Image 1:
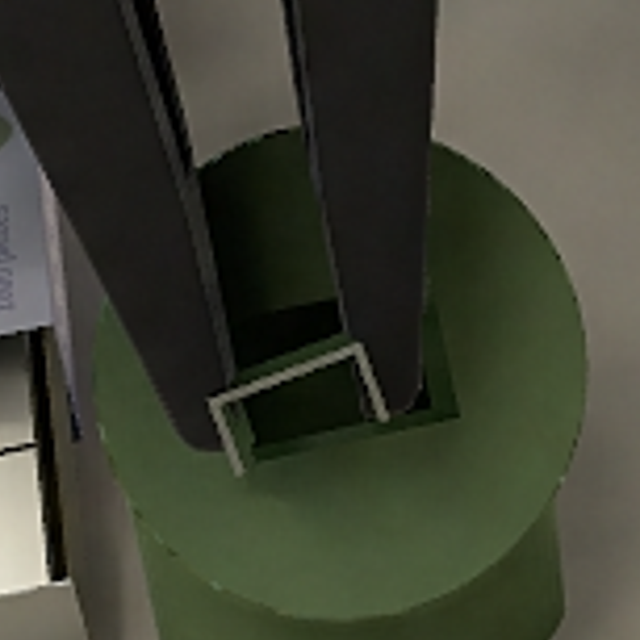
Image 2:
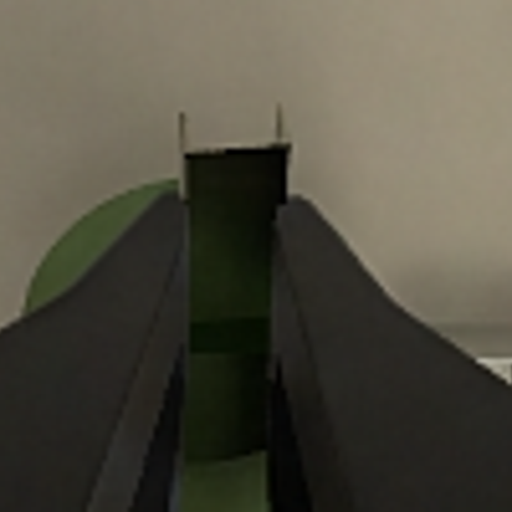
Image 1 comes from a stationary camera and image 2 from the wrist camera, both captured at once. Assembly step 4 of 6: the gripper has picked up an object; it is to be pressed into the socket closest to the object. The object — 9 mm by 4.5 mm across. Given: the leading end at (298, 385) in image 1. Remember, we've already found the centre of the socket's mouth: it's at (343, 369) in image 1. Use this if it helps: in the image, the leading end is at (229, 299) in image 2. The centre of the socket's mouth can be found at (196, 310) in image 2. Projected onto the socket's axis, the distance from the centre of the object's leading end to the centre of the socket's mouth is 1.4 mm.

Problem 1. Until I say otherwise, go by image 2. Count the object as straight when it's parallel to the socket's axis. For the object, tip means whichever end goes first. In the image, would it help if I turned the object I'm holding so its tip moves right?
Yes
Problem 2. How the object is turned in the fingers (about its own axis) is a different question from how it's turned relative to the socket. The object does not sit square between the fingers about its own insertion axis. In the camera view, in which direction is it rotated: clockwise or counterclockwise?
Counterclockwise
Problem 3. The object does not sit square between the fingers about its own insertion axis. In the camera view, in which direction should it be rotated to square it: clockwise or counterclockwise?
Clockwise
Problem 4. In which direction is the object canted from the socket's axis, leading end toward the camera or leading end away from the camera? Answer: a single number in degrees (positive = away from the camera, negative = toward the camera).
0
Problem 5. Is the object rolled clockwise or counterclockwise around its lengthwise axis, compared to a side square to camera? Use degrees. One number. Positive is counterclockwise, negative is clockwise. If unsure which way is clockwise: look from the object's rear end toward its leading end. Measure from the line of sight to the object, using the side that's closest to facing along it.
9
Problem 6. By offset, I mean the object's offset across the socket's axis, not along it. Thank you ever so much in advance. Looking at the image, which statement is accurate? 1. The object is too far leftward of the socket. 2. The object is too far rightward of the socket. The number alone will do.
2
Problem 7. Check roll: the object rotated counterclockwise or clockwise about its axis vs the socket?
Counterclockwise
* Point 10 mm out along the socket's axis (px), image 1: (356, 373)
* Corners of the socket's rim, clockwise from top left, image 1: (226, 321), (430, 277), (460, 417), (255, 463)
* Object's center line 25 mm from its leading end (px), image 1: (298, 409)
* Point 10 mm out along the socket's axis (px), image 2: (189, 248)
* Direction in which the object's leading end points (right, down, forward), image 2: [-0.01, 0.67, 0.74]
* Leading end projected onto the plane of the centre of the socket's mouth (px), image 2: (230, 307)
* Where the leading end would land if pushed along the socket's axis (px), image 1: (297, 384)
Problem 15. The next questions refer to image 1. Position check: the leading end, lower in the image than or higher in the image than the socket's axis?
Lower
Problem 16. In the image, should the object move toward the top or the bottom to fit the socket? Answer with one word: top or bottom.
top
